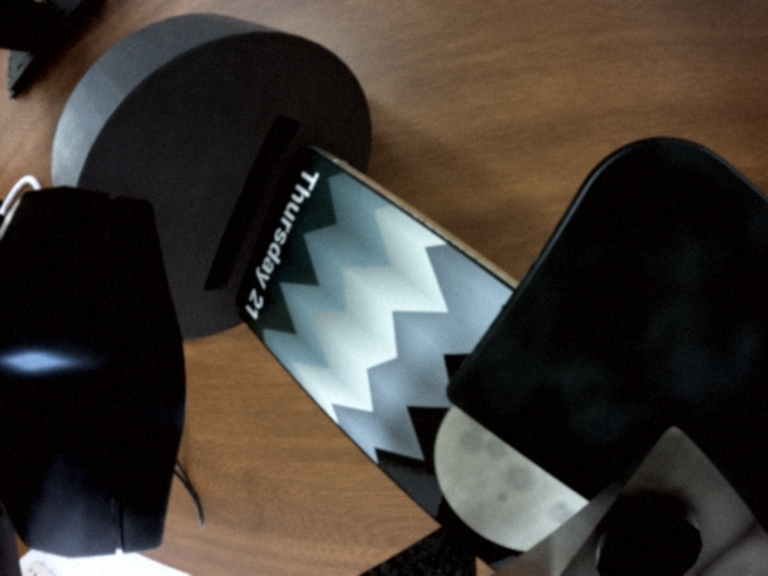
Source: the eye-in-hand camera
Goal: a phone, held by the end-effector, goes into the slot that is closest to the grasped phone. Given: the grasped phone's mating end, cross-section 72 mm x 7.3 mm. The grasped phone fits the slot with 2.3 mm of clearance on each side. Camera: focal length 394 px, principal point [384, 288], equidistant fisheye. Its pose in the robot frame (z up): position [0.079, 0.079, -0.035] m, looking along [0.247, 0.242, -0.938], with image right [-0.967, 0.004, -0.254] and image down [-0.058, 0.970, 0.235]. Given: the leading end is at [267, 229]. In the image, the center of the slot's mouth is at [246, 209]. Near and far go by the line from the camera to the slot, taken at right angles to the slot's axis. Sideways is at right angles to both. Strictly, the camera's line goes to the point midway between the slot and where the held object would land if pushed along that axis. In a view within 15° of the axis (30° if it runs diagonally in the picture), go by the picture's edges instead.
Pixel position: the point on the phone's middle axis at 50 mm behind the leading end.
[358, 314]

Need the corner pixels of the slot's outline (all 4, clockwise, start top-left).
[278, 114], [301, 122], [225, 289], [202, 290]

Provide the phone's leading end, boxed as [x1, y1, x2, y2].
[232, 146, 310, 300]

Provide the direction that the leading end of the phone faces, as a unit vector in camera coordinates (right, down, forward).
[-0.70, -0.59, 0.40]

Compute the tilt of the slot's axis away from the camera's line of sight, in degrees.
45°

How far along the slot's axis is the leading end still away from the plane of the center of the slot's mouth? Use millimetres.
13.0 mm

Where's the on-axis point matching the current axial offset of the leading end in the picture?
[264, 227]

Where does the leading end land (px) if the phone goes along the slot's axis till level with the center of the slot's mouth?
[249, 212]

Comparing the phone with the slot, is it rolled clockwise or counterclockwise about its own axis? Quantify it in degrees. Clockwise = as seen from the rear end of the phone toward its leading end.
counterclockwise, 2°

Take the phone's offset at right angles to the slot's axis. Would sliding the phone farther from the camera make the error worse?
Yes

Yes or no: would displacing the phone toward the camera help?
Yes

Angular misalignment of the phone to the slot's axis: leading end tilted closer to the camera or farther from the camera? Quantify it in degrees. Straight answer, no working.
farther, 1°

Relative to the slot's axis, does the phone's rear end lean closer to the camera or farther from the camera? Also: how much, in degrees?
closer, 1°

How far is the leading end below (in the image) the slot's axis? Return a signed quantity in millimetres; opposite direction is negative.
0.0

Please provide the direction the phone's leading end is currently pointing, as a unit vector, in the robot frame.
[0.81, -0.48, -0.34]

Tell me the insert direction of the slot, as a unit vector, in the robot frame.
[0.81, -0.49, -0.32]

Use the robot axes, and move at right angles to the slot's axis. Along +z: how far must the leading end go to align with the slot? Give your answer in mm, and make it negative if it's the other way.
+1.9

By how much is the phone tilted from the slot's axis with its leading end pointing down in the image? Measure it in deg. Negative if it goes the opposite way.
0

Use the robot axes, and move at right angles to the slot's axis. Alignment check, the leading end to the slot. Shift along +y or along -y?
-y

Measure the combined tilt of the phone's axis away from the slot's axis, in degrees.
1°
